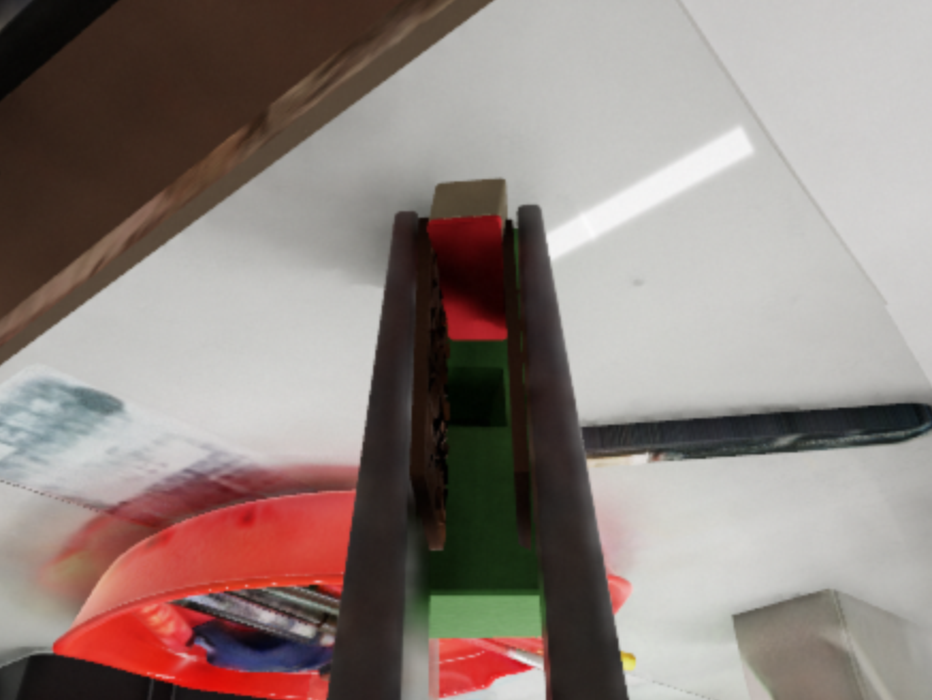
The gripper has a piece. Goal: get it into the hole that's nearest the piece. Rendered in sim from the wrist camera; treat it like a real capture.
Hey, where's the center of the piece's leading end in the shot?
(480, 321)
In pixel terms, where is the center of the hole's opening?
(465, 395)
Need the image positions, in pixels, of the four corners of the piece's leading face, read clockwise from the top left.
(455, 301), (511, 303), (506, 343), (448, 340)
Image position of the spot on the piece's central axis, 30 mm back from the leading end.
(466, 215)
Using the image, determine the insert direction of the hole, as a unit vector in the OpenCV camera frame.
[-0.15, 0.59, 0.79]
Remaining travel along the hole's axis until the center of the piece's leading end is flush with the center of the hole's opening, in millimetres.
11 mm
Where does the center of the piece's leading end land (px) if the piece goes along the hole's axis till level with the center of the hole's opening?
(473, 353)
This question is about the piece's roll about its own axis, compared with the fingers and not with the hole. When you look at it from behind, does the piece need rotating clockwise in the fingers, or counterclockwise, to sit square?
counterclockwise
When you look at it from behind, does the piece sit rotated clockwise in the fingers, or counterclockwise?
clockwise
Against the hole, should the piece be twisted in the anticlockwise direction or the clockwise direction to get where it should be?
anticlockwise
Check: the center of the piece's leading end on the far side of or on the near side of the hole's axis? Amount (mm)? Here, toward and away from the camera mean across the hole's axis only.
Far side, 10 mm
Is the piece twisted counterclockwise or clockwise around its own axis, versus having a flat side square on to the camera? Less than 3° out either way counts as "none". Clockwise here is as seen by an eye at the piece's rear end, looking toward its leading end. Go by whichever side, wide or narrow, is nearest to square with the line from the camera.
Clockwise
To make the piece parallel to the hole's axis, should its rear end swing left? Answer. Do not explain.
No
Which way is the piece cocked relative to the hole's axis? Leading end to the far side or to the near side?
Far side
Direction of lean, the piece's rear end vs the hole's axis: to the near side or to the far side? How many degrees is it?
Near side, 4°
